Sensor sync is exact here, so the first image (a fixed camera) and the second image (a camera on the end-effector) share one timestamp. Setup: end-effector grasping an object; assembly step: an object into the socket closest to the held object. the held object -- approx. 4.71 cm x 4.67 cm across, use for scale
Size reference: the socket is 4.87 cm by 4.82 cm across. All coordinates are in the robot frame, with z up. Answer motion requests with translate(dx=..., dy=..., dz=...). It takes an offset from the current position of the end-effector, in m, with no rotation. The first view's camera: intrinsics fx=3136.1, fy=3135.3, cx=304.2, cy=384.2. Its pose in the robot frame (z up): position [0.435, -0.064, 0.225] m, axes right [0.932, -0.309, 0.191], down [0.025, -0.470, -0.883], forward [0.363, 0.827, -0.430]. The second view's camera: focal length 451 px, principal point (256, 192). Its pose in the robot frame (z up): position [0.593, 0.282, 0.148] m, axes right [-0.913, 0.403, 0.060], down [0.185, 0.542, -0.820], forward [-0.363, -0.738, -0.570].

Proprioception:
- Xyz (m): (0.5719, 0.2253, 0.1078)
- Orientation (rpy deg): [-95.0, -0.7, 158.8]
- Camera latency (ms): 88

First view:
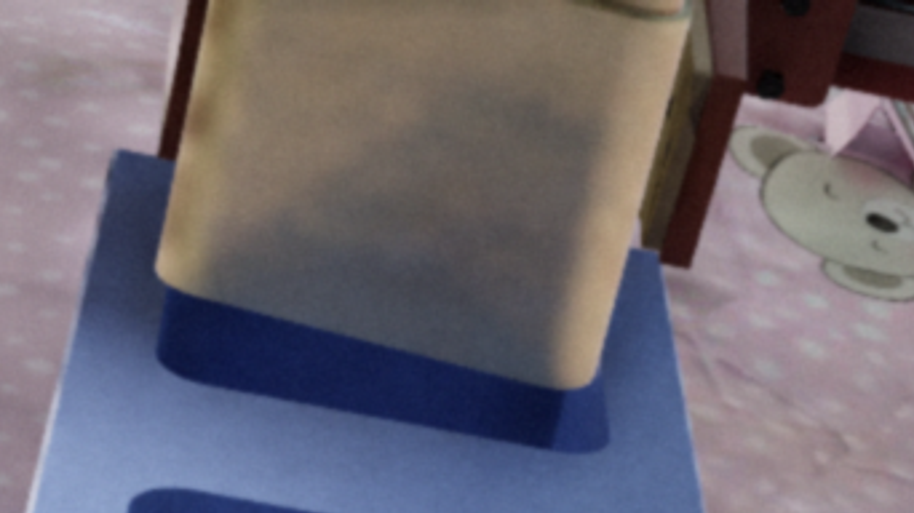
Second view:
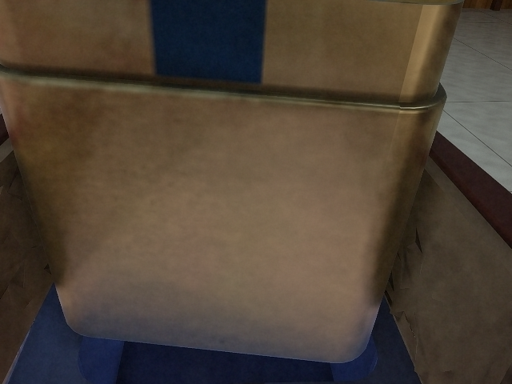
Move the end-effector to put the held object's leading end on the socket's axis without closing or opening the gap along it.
translate(dx=0.0000, dy=0.0000, dz=0.0000)
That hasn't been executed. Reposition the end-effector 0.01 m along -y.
translate(dx=0.0000, dy=-0.0100, dz=0.0000)
